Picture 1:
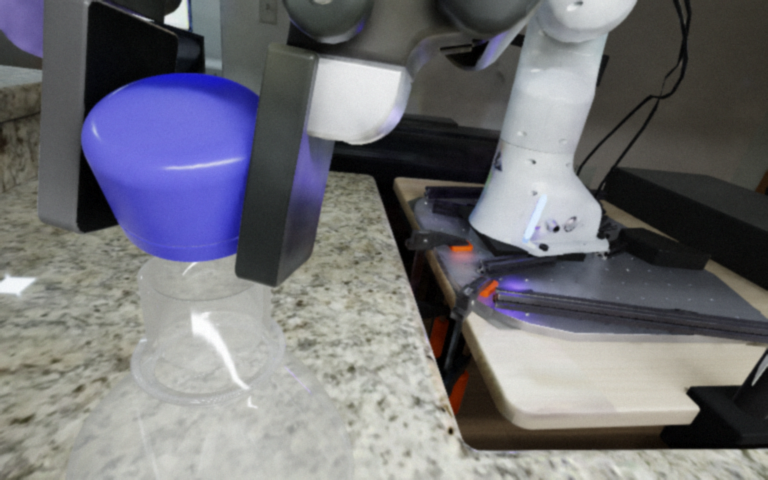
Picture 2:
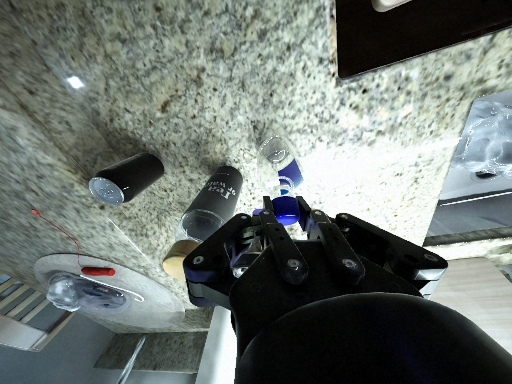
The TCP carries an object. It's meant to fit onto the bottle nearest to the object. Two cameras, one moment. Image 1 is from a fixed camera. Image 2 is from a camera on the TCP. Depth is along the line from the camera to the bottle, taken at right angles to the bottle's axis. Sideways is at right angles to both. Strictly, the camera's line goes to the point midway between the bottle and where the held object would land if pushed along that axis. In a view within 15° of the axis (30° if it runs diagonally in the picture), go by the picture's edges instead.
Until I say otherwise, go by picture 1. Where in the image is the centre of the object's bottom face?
(206, 201)

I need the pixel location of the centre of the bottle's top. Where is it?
(208, 269)

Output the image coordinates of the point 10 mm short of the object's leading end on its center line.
(194, 161)

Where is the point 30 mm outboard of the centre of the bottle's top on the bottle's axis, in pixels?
(198, 121)

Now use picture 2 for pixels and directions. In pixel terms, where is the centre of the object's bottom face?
(283, 203)

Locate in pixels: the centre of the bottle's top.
(282, 197)

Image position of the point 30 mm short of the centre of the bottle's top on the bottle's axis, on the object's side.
(284, 214)

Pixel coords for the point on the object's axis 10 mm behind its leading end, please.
(284, 212)

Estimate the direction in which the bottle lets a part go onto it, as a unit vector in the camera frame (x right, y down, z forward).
[0.07, -0.52, 0.85]

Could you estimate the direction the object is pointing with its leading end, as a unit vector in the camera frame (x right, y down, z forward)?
[-0.01, -0.82, 0.57]

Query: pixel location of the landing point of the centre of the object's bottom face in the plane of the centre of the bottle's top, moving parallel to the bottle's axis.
(282, 196)

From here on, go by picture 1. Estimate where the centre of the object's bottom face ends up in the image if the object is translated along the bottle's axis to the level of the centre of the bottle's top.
(210, 265)

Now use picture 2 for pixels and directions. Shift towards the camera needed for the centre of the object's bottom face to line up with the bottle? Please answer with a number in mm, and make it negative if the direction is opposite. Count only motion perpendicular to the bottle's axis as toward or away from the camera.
-2

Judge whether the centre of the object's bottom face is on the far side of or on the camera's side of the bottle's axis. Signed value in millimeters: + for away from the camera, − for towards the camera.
-2

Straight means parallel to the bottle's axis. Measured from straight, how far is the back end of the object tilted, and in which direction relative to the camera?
24°, away from the camera

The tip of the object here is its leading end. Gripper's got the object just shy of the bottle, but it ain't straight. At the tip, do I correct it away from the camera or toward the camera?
Away

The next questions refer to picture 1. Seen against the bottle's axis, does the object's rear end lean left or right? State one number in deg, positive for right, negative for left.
-9

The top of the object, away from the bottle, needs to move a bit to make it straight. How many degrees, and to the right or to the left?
9° to the right
